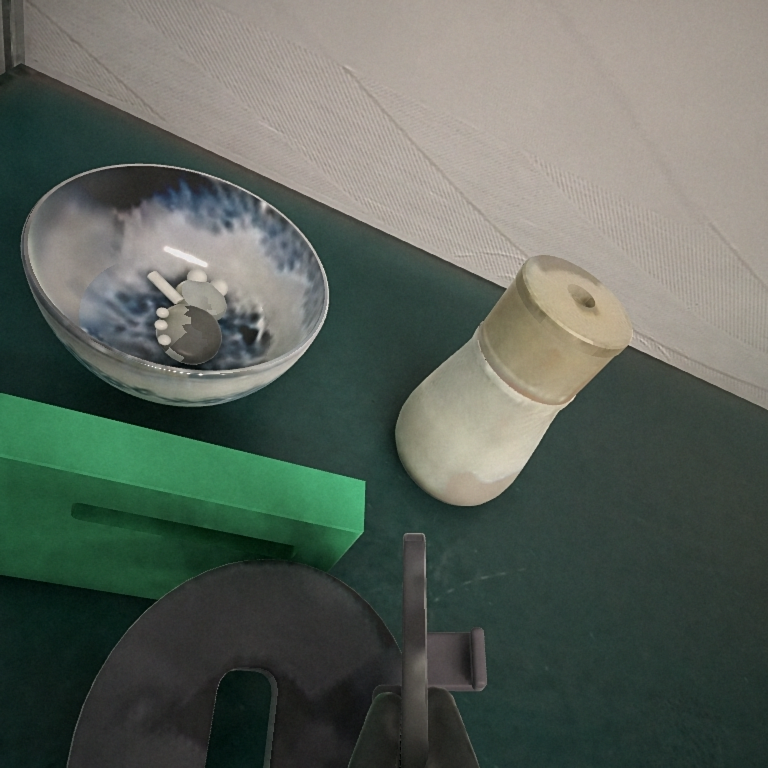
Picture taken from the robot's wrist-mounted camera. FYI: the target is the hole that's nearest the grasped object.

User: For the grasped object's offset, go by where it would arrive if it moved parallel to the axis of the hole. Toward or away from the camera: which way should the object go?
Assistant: Toward the camera
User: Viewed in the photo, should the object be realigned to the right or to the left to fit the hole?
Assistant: Left
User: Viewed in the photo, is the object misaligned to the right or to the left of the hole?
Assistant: Right
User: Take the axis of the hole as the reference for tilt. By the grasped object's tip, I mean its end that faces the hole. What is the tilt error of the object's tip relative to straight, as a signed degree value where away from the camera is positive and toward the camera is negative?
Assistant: -9°
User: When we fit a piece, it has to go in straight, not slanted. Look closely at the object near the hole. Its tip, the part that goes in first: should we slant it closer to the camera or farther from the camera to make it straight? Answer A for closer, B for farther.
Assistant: B
